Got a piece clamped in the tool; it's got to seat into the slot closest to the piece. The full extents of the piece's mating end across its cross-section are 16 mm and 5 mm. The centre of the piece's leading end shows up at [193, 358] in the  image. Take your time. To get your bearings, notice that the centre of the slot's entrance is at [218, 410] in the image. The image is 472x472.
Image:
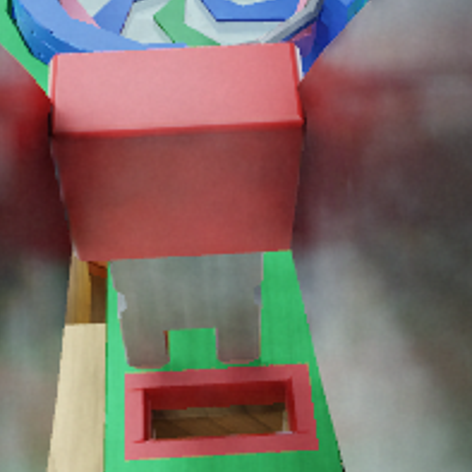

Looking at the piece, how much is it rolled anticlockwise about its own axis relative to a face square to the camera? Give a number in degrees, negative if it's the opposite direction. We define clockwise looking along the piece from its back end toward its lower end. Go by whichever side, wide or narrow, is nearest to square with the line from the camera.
-1
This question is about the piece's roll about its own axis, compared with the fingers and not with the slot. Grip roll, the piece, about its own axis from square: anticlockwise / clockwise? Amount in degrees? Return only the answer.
0 degrees
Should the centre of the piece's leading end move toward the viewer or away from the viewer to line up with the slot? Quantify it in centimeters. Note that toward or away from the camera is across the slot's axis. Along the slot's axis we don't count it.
Toward, 0.60 cm
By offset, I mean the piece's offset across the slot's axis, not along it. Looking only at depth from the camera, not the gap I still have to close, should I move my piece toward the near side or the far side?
Toward the near side.
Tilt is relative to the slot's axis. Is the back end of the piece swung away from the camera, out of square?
No
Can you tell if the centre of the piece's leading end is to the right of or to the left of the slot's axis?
Left
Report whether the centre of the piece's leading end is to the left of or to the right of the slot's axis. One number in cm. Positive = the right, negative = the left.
-0.27
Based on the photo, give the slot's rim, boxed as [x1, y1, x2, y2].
[146, 383, 293, 438]
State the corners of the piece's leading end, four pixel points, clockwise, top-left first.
[135, 349], [250, 343], [252, 367], [135, 374]
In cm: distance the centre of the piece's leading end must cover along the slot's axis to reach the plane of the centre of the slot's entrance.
0.25 cm
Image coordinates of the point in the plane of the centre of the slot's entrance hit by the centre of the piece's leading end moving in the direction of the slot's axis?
[194, 369]
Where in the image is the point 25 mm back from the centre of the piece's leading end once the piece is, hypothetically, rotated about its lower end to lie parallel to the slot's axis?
[184, 229]
